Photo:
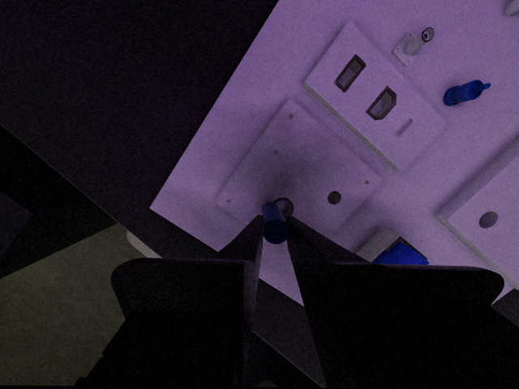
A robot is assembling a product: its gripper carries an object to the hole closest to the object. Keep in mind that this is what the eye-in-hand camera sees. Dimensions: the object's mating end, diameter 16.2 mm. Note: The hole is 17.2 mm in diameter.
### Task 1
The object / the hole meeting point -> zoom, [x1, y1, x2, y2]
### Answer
[210, 180, 310, 280]
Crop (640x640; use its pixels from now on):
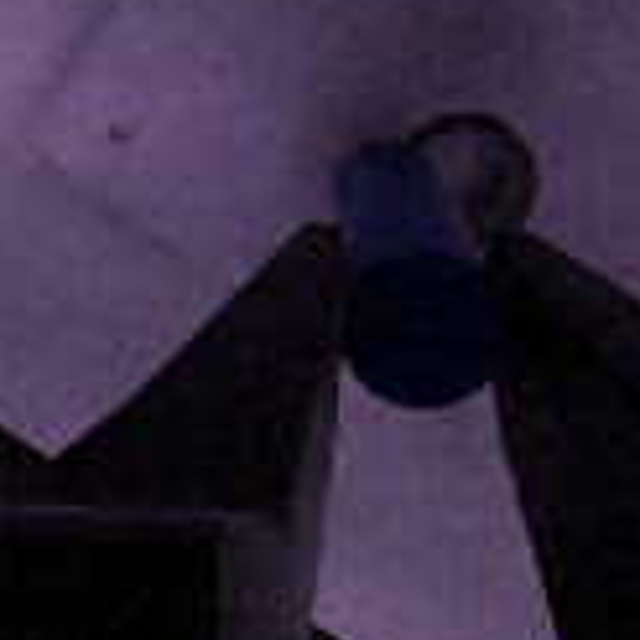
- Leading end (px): [385, 193]
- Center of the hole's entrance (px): [463, 185]
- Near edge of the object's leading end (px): [367, 142]
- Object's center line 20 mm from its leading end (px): [397, 236]
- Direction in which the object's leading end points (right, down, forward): [-0.01, -0.16, 0.99]
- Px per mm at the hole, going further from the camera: 6.4
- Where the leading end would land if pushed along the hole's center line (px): [384, 187]
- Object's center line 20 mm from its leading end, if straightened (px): [397, 247]
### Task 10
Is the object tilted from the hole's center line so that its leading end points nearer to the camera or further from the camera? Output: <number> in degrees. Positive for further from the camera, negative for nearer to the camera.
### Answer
4.2
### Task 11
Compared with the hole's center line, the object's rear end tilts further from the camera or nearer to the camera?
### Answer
Nearer
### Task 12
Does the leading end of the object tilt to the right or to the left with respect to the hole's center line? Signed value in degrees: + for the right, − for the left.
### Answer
-1.4
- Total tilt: 4.4 degrees
